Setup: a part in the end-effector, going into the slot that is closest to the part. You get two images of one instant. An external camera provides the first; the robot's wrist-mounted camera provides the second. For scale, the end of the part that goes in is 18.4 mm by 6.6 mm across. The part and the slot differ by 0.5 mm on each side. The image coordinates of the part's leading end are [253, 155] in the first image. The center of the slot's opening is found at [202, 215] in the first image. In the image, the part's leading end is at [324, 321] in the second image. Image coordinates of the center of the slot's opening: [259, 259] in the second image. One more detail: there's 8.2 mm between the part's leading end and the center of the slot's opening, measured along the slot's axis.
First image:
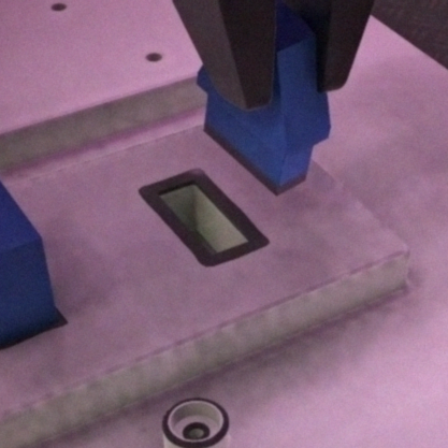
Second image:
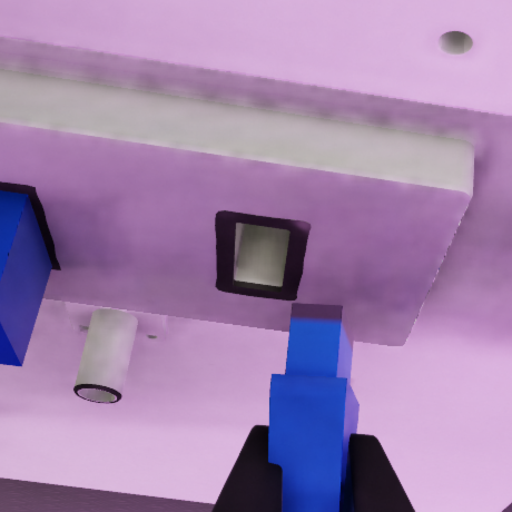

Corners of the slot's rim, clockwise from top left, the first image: [155, 192], [194, 179], [252, 240], [211, 255]
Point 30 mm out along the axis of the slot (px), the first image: [195, 52]
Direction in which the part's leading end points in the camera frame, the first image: [-0.15, 0.63, 0.76]
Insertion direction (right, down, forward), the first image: [-0.02, 0.74, 0.68]
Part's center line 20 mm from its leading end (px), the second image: [311, 469]
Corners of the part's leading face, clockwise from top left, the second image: [291, 302], [342, 305], [353, 337], [309, 334]
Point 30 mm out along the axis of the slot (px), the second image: [226, 468]
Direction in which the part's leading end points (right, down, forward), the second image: [0.07, -0.95, 0.31]
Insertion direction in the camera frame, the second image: [0.09, -0.87, 0.48]
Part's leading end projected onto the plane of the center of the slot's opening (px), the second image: [331, 268]
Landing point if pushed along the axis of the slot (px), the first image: [253, 195]

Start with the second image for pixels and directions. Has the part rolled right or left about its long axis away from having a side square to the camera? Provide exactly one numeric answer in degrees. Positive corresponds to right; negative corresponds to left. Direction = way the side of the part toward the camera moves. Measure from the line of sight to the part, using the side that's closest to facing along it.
-7

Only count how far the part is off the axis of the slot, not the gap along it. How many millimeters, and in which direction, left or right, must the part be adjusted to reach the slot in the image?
10.1 mm, left

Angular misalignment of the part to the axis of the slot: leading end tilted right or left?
Left

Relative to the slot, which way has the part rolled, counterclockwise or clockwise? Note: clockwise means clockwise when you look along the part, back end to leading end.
Counterclockwise

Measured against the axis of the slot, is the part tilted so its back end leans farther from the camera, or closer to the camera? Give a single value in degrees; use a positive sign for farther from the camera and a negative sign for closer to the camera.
+11

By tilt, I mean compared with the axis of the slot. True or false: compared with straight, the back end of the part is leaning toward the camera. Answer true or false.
false

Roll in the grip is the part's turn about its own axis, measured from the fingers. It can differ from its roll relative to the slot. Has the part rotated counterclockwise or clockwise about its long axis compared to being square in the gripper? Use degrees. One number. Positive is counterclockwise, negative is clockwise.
+14

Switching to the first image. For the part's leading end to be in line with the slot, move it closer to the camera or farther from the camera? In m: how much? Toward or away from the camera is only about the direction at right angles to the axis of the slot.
Closer, 0.0053 m

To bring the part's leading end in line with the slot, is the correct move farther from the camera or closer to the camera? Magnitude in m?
Closer, 0.0053 m
